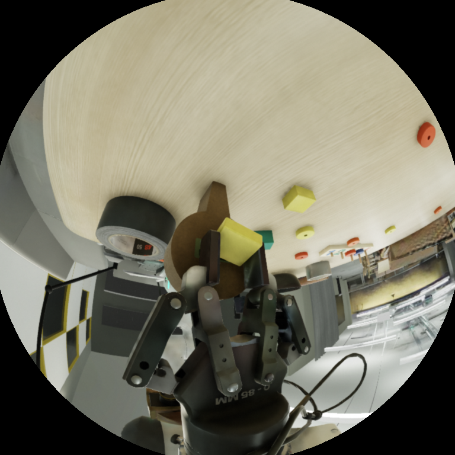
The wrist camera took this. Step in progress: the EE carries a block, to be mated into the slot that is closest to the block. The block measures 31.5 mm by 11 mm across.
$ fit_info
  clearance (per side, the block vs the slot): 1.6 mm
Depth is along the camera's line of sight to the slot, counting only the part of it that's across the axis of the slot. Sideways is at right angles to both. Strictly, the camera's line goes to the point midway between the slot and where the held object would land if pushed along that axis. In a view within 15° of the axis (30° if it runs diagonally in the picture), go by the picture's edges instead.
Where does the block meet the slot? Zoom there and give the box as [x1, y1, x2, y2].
[180, 200, 280, 300]
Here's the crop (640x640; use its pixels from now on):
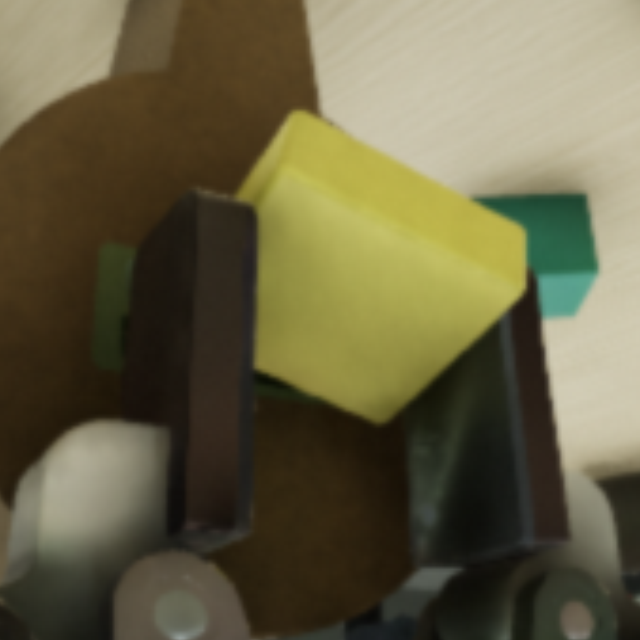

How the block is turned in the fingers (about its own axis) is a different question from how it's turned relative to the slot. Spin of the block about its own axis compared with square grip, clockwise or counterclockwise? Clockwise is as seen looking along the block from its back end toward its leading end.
clockwise

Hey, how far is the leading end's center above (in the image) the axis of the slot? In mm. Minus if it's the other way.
-4.9

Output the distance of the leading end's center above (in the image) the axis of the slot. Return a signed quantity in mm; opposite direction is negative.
-4.9

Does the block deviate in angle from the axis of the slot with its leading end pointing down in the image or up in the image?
down

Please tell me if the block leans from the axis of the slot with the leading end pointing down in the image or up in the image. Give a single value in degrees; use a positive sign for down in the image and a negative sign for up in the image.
+11

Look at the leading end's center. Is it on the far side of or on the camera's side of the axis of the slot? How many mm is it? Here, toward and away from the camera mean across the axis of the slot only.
0.2 mm to the far side

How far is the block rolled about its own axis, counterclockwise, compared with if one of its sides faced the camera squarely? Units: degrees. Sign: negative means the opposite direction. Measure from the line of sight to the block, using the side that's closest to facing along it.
+21

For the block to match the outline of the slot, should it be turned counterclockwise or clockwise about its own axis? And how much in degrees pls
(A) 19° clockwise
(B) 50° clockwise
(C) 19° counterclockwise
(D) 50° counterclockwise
C

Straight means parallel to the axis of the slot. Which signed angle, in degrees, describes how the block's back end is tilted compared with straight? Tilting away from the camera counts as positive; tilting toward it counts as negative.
+8°
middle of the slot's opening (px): (245, 331)
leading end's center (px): (284, 349)
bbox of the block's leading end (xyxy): [164, 267, 391, 430]
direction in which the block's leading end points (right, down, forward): [-0.46, 0.63, 0.63]
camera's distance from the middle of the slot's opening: 14.0 cm
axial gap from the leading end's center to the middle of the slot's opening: 4.9 mm
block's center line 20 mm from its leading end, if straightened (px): (366, 295)
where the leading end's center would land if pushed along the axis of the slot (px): (266, 360)
